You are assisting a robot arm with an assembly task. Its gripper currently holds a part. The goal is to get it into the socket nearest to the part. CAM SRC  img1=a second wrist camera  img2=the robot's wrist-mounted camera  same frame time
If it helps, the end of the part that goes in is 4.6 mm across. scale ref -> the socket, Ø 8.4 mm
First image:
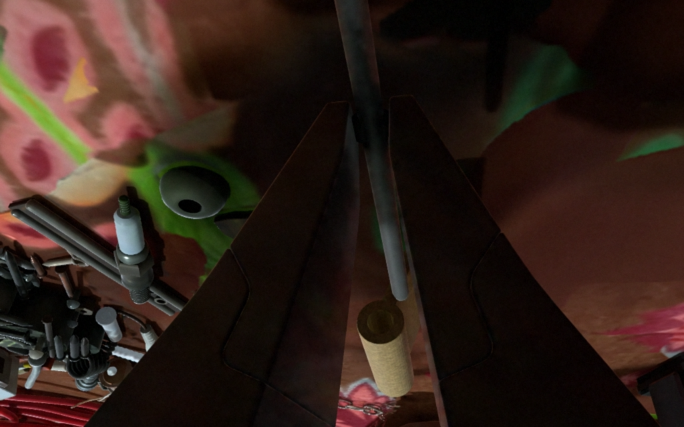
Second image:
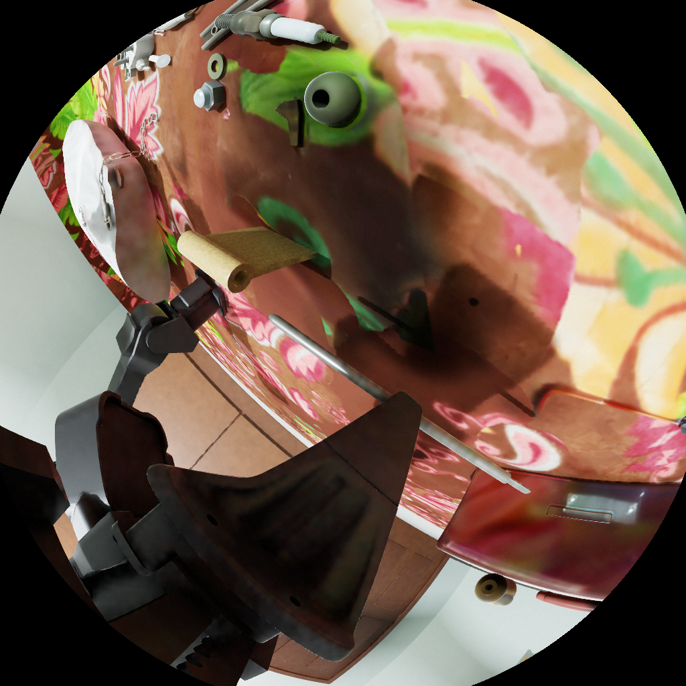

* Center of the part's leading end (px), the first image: (401, 297)
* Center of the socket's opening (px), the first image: (380, 321)
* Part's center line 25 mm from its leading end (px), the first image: (393, 250)
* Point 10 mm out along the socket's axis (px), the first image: (376, 307)
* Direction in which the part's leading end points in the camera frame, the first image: [0.17, 0.57, 0.80]
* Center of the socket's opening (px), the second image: (240, 278)
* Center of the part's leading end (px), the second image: (269, 315)
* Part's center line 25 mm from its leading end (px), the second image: (313, 347)
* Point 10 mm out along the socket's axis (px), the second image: (254, 288)
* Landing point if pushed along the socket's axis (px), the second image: (240, 293)
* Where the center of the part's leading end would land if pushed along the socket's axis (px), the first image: (406, 328)

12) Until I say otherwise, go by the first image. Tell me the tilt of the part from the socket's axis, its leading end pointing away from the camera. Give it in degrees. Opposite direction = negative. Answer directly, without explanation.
0.4

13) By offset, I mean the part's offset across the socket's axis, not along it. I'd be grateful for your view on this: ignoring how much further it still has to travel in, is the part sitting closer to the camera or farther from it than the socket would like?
closer

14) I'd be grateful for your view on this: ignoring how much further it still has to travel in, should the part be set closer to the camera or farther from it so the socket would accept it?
farther

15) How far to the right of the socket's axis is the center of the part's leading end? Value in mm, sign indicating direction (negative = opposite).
7.6

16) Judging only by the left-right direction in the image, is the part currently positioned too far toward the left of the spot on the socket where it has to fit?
No

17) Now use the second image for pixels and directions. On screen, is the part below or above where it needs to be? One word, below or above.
below

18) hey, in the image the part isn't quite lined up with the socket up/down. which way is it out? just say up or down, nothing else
down

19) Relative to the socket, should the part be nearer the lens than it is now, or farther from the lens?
Nearer
